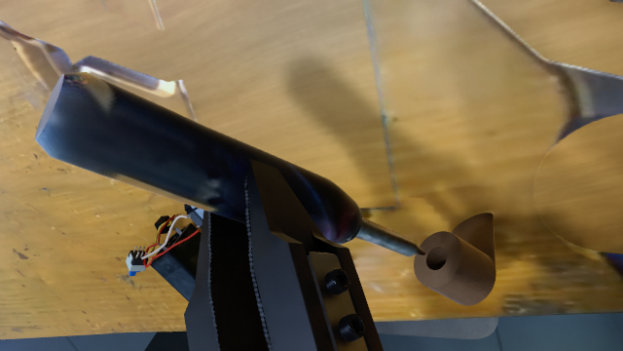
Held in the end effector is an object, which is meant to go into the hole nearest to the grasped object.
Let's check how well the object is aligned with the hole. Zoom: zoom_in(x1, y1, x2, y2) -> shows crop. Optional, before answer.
zoom_in(360, 200, 470, 310)
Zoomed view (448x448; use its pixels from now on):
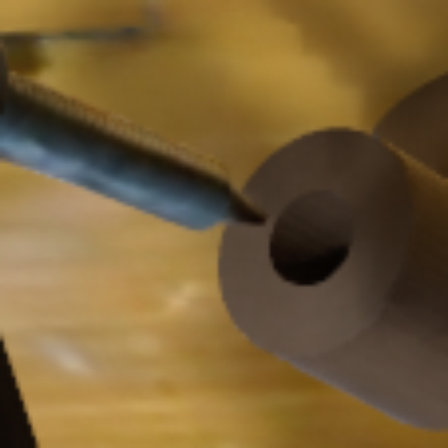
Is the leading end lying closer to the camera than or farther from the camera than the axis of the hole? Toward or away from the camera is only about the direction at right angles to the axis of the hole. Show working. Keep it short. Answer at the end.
Leading end at (264, 219), hole at (311, 237)
Gap along the axis ≈ 2.2 mm
Pushed straight in, it lands at (280, 228)
Its miss has a component of 31.8 px farther from the camera
Scale that way ≈ 8.21 px/mm
Offset = 31.8 / 8.21 = 3.9 mm
So: Farther
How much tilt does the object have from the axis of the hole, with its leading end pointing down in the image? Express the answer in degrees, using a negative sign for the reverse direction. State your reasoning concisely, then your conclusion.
Leading end at (264, 219)
30 mm back along its center line: (34, 128)
If it were straight, that would be at (34, 87)
The difference has a component of 35.5 px down in the image
At about 12.05 px/mm, that's 35.5 / 12.05 = 2.9 mm
Its back end leans asin(2.9 / 30) = 6° that way, so its leading end points up in the image
So: -6
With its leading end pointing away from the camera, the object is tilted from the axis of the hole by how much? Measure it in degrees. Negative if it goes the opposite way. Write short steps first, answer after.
Leading end at (264, 219)
30 mm back along its center line: (34, 128)
If it were straight, that would be at (34, 87)
The difference has a component of 18.2 px closer to the camera
At about 7.44 px/mm, that's 18.2 / 7.44 = 2.4 mm
Its back end leans asin(2.4 / 30) = 5° that way, so its leading end points farther from the camera
So: 5
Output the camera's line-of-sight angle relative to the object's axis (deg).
41
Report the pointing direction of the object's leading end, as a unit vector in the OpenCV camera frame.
[0.76, 0.34, 0.55]
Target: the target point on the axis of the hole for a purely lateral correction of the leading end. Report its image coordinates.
(295, 228)
